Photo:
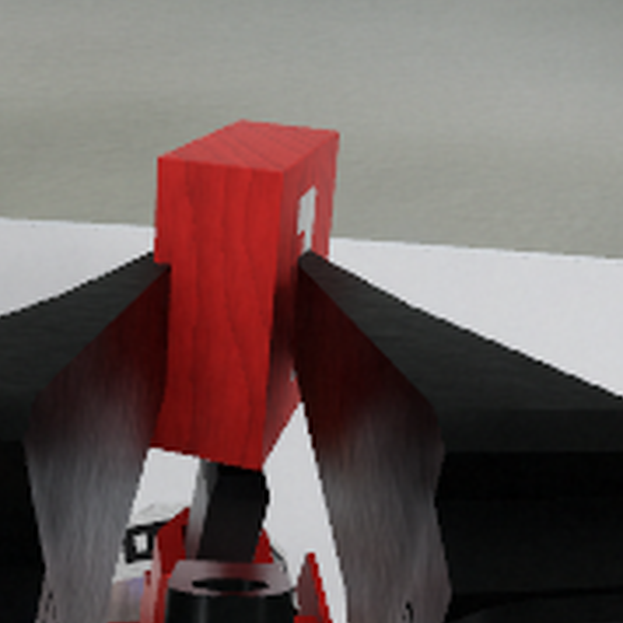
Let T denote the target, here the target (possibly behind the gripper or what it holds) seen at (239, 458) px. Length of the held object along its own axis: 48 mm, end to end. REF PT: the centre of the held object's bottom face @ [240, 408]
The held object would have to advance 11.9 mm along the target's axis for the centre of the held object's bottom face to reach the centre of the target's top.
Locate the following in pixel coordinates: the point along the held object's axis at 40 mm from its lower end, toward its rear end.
[255, 189]
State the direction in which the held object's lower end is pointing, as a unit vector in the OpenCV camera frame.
[-0.07, 0.94, 0.33]
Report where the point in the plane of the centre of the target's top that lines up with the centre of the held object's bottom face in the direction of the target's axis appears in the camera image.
[231, 452]
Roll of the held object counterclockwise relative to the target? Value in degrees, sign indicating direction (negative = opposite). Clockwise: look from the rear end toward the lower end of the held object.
-23
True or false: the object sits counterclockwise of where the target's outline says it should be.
False.
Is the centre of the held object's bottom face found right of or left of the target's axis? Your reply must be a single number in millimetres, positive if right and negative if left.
-1.8
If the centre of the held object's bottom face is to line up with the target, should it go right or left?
right
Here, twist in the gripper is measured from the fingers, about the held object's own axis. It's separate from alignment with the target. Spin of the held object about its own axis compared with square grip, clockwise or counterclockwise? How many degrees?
clockwise, 17 degrees
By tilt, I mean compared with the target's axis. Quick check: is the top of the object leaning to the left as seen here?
Yes.
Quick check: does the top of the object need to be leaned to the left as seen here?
No.
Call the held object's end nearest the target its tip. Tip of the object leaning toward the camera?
Yes
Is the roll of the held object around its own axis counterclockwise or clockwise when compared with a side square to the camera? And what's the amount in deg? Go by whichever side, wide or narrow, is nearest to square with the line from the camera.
clockwise, 16 degrees
